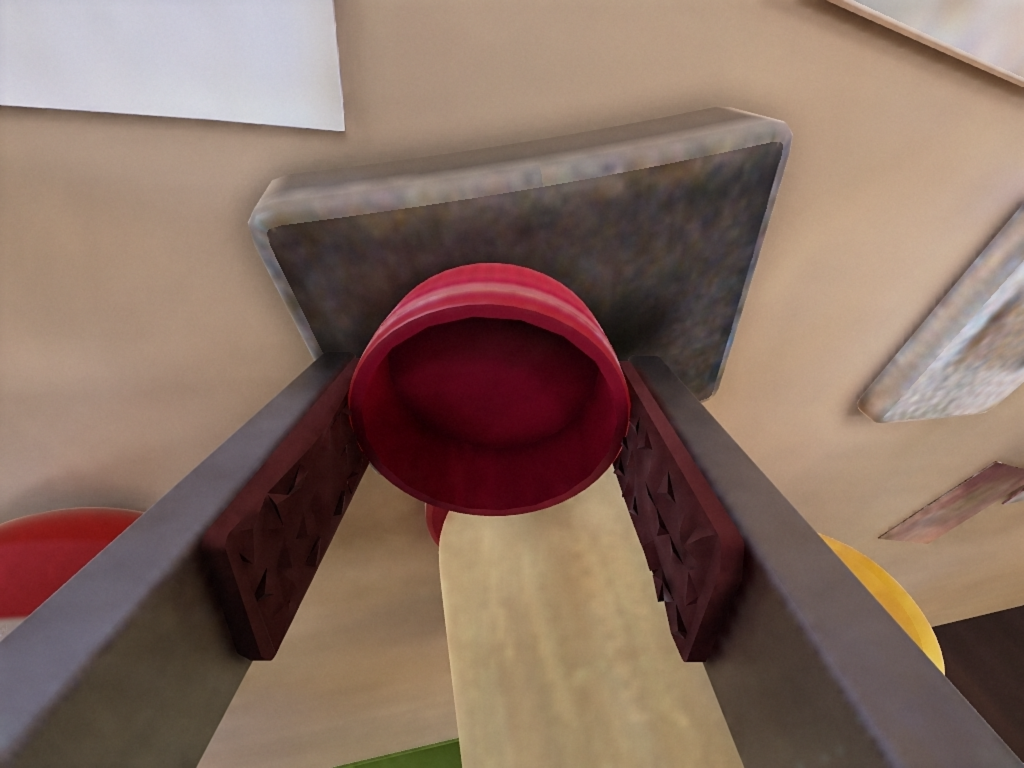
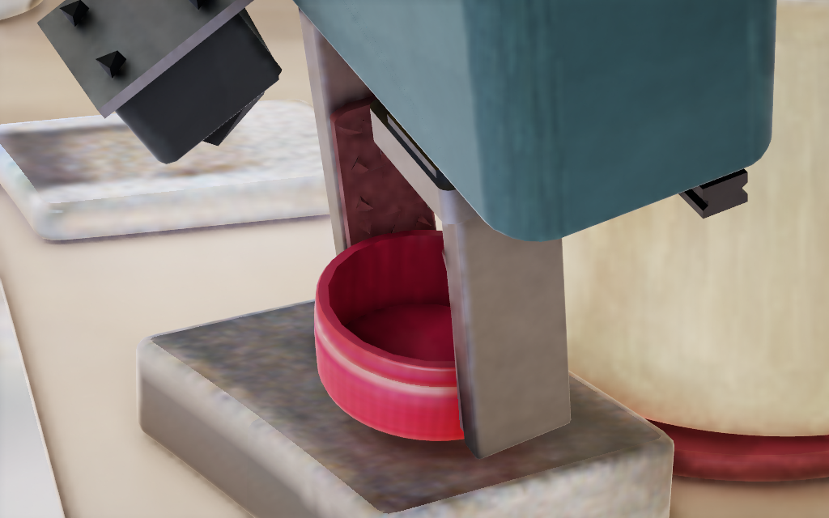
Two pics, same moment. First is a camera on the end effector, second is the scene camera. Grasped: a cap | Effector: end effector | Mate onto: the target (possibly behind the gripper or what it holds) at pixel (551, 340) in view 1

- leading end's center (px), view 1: [494, 365]
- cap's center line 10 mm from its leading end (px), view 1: [491, 399]
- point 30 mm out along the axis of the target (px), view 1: [610, 453]
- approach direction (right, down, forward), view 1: [-0.23, -0.63, 0.74]
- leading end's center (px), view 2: [428, 375]
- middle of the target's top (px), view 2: [399, 383]
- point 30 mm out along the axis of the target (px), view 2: [404, 228]
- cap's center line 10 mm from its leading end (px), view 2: [432, 329]
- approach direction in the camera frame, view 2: [-0.03, 0.93, 0.36]
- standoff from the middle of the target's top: 7.0 mm
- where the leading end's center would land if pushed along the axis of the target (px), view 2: [427, 411]
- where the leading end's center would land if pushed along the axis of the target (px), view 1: [487, 343]

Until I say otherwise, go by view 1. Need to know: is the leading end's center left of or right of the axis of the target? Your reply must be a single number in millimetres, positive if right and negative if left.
-11.7

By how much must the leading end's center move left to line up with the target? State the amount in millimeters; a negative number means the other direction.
-11.7

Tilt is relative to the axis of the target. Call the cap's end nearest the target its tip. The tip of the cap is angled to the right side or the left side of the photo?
It is angled to the right side.

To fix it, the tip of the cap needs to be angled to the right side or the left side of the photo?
It needs to be angled to the left side.

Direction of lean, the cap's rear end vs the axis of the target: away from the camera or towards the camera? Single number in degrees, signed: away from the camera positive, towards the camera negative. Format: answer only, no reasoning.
-9

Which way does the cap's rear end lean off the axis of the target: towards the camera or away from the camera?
towards

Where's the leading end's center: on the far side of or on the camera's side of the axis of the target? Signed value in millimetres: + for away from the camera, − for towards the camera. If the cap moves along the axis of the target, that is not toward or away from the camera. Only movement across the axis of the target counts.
-5.4

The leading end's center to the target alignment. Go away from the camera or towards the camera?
away

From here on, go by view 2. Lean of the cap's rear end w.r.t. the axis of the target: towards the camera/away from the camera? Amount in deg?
towards, 14°

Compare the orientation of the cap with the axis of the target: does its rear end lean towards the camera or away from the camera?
towards
